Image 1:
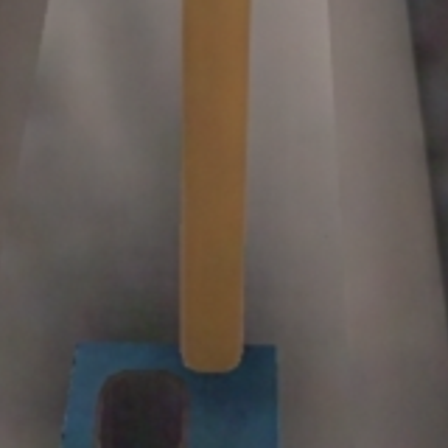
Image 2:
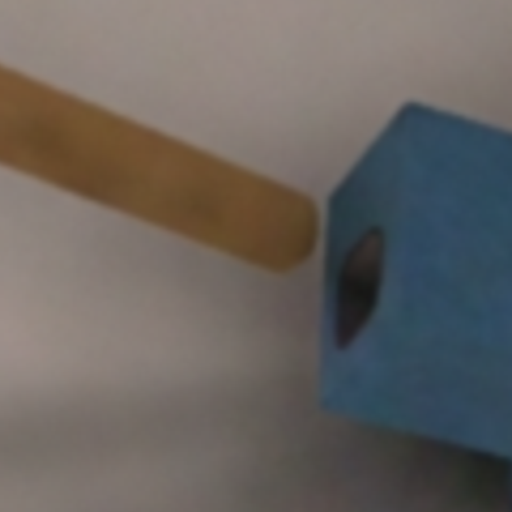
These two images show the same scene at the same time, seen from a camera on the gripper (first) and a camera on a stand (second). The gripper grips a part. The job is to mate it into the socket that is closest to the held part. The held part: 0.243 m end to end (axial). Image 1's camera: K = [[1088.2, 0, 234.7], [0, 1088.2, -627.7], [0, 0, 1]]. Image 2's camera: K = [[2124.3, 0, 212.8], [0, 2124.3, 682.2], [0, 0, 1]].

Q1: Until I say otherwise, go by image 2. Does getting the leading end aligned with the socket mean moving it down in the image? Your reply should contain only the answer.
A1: yes
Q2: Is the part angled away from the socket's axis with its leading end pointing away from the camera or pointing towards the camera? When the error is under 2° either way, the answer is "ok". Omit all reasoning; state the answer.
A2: away
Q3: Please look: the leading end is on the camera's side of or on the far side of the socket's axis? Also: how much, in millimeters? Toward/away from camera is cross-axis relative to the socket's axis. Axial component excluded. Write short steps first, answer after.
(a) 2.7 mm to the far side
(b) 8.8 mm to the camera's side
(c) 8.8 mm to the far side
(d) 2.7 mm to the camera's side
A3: Image 2: leading end at (302, 239), socket at (358, 288)
Image 1: leading end at (211, 341), socket at (142, 418)
Let g be the gap along the axis, d the offset away from image 2's camera, and s the offset downward in image 2
s ≈ -2.9 mm
In image 2 it looks 6.4 mm out along the axis: 0.94 g + 0.35 d = 6.4
In image 1 it looks 8.0 mm across the axis (right is positive): 0.66 d - 0.75 s = 8.0
Solving: g = 3.5 mm, d = 8.8 mm
=> c
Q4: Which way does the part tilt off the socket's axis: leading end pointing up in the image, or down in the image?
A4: down
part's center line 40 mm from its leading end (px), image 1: (215, 72)
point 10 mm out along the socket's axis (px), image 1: (141, 339)
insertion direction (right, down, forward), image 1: [-0.01, 0.99, 0.14]
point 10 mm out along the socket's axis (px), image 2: (258, 260)
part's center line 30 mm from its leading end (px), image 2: (19, 123)
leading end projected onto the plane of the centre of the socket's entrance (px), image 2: (336, 249)
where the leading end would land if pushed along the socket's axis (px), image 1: (211, 368)
